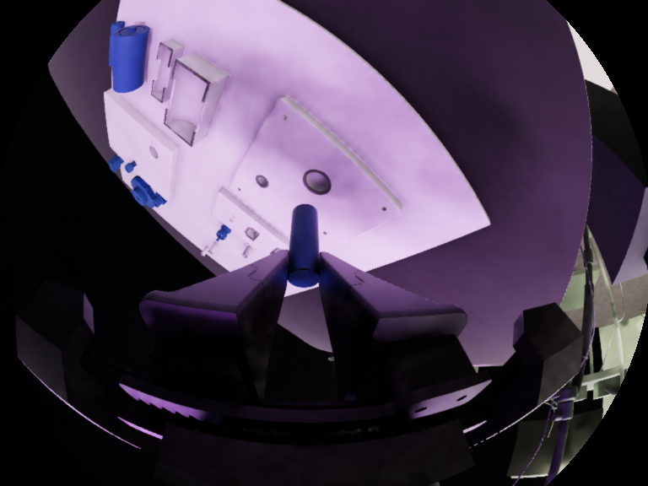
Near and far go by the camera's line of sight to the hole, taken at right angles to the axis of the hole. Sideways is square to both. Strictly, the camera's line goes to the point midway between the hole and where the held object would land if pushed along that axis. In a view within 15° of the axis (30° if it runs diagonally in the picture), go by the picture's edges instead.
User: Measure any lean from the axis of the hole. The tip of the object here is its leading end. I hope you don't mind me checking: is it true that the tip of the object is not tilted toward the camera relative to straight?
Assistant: Yes

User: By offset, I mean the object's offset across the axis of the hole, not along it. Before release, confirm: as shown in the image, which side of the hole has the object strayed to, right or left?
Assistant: Right

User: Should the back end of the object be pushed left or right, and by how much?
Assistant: Left, 18°
